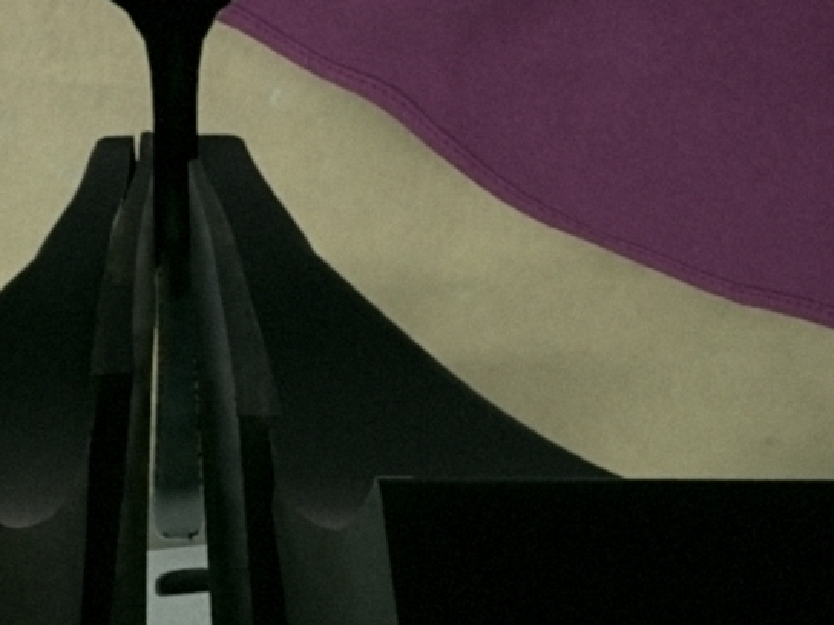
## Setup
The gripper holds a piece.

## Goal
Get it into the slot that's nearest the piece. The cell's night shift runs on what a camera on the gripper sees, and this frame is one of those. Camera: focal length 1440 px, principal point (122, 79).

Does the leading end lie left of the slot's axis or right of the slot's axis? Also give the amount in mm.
right, 3 mm
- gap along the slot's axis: 14 mm
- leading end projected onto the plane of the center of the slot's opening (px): (202, 561)
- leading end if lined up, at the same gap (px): (162, 558)
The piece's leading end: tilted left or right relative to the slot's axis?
left
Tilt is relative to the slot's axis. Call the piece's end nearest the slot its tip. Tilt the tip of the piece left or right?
Right
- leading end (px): (178, 537)
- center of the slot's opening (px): (186, 581)
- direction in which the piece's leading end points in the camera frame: [0.03, 0.56, 0.83]
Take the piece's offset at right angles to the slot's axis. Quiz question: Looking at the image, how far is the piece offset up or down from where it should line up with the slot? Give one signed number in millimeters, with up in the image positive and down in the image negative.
+3 mm
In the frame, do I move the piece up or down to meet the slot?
down
